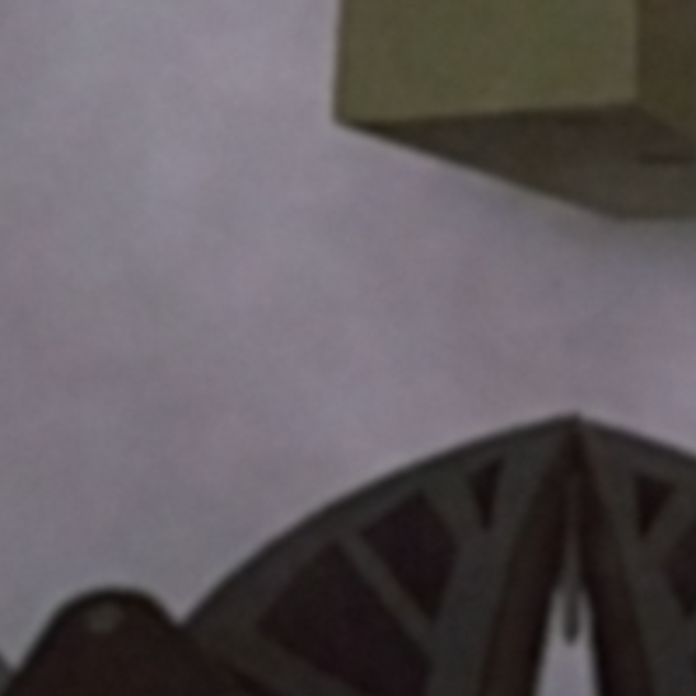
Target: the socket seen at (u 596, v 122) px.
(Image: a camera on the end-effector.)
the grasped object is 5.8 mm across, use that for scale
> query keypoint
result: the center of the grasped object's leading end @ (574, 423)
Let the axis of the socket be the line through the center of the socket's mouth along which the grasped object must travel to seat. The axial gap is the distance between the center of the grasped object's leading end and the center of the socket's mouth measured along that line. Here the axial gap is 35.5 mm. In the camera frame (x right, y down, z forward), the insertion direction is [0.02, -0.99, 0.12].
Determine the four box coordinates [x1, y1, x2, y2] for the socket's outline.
[560, 114, 632, 129]

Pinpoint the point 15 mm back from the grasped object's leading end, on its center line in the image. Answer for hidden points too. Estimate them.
(572, 560)

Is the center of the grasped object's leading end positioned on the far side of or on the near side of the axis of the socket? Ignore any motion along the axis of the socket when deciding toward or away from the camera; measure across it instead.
near side

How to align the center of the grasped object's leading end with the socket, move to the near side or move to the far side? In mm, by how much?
11 mm to the far side

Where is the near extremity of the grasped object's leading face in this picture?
(574, 425)

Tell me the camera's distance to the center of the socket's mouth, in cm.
13.7 cm

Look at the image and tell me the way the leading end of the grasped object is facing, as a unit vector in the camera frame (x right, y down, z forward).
[0.02, -0.99, 0.12]

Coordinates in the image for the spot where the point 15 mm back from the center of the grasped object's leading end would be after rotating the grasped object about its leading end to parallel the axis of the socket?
(572, 560)

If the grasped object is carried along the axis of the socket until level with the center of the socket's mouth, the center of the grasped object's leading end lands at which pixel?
(580, 100)
